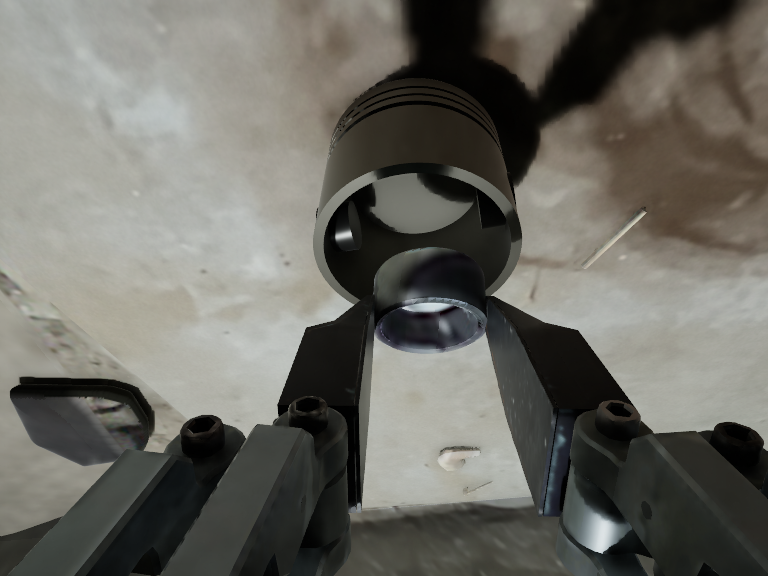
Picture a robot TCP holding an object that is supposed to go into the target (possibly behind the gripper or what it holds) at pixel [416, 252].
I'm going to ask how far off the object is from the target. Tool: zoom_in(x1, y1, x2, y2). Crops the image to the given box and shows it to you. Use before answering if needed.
zoom_in(180, 0, 620, 440)
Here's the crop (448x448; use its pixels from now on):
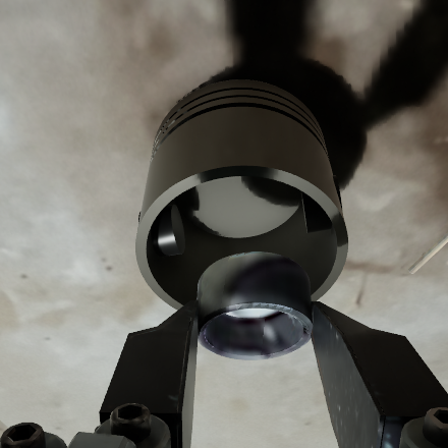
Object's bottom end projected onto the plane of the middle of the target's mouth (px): (251, 249)
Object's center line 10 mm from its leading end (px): (254, 316)
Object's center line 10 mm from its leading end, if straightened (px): (254, 312)
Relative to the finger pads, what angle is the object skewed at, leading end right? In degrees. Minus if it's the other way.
0
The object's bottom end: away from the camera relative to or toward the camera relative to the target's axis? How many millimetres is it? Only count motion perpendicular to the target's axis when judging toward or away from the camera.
Toward, 2.7 mm
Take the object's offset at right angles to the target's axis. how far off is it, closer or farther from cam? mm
closer, 2.7 mm
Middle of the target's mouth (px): (240, 256)
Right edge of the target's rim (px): (337, 252)
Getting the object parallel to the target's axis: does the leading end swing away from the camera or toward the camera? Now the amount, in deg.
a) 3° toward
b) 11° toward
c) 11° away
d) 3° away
c
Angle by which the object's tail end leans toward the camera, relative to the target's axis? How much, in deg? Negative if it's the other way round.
-11
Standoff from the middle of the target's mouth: 14.1 mm
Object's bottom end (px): (253, 284)
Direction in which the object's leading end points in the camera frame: [0.01, -0.84, 0.54]
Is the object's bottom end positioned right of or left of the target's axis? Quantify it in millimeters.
Right, 3.2 mm
